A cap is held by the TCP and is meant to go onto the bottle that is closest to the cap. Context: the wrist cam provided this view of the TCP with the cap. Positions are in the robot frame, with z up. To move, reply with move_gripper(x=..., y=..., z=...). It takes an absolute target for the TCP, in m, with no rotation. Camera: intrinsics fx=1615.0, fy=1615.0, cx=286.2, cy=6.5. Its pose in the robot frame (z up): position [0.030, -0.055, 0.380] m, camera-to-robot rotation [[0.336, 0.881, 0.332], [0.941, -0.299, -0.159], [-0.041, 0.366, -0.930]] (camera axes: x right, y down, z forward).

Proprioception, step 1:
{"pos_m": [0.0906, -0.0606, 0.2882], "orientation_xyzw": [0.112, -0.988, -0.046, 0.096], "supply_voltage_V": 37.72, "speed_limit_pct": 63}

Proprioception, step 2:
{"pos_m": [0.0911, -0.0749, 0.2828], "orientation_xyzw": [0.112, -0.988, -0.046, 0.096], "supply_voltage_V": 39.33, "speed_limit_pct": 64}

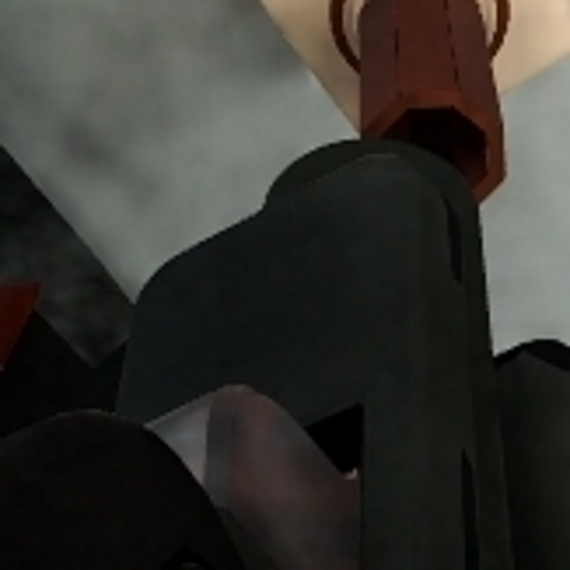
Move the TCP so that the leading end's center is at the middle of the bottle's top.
move_gripper(x=0.0927, y=-0.0699, z=0.2719)
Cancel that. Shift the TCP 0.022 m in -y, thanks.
move_gripper(x=0.0911, y=-0.0969, z=0.2828)
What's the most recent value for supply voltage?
39.33 V
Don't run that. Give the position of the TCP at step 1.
[0.0906, -0.0606, 0.2882]
